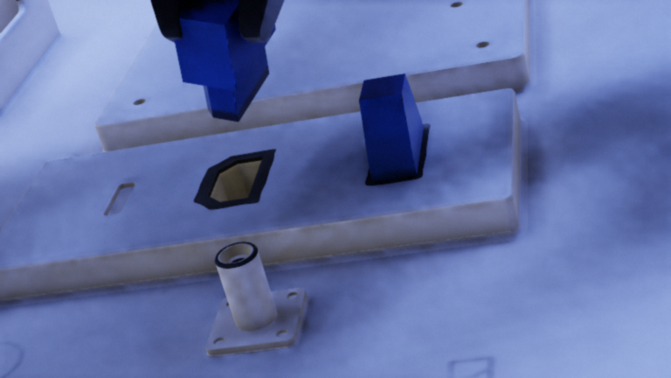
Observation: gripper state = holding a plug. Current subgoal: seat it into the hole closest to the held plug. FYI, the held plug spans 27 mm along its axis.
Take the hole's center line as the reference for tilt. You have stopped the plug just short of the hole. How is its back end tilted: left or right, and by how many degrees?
Right, 5°
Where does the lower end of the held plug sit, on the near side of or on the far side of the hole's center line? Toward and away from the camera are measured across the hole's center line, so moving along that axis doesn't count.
near side
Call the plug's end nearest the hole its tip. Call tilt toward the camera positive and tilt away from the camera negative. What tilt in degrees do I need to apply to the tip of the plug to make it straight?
+16°
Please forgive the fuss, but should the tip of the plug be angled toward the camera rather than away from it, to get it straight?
Yes
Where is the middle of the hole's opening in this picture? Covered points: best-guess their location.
[235, 179]
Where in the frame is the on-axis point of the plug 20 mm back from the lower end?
[223, 17]
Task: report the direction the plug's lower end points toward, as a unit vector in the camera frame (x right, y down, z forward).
[0.09, 0.73, 0.68]
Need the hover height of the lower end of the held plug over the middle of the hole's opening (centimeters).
2.04 cm
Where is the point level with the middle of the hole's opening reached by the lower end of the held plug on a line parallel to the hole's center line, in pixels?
[262, 176]
